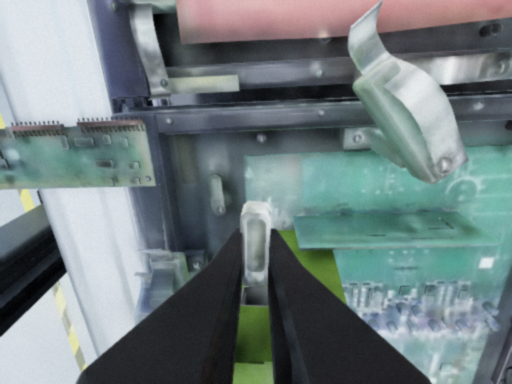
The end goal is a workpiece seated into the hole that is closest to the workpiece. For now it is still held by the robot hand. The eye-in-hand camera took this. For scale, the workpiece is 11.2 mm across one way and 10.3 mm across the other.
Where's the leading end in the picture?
[255, 278]
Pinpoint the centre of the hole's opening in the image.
[255, 295]
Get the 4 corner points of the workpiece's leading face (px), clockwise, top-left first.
[244, 268], [267, 270], [266, 288], [241, 285]
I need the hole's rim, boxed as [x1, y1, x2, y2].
[240, 286, 270, 305]
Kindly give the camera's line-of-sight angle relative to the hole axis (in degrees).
48.4°
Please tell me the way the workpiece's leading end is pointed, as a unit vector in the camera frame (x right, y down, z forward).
[-0.02, 0.89, 0.46]
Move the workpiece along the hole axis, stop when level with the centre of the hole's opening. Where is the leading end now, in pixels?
[256, 300]
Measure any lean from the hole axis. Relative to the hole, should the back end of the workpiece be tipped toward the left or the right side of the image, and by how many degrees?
Toward the left side, 3.6 degrees
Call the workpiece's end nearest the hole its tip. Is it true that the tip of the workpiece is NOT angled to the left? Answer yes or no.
no
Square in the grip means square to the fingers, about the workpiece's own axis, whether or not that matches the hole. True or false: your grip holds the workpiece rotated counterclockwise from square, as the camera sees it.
False
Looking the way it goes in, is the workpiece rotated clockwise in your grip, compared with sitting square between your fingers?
Yes
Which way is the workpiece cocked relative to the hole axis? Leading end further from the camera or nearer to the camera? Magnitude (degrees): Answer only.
Further, 5.8°
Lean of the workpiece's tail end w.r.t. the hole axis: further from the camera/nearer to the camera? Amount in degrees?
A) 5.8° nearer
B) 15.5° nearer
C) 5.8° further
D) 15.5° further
A
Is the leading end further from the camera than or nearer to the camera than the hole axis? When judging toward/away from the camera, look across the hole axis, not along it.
Nearer
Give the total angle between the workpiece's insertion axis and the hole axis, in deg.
6.8°
